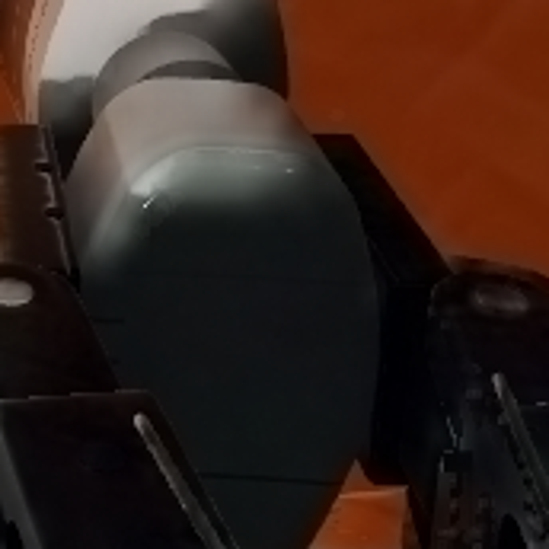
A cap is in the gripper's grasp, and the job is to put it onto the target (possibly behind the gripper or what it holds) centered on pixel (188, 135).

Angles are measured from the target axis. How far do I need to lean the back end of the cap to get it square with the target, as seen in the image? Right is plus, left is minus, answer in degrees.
4°

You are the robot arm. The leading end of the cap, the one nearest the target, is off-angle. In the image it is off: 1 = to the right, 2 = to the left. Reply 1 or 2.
1

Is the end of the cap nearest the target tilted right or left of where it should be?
right

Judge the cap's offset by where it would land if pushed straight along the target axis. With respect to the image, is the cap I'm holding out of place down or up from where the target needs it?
down

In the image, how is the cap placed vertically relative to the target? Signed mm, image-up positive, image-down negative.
-12.5 mm

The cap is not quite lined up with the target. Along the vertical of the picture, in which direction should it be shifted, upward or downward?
Upward

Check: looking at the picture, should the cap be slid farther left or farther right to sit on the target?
Farther right

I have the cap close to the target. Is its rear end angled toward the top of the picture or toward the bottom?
Bottom
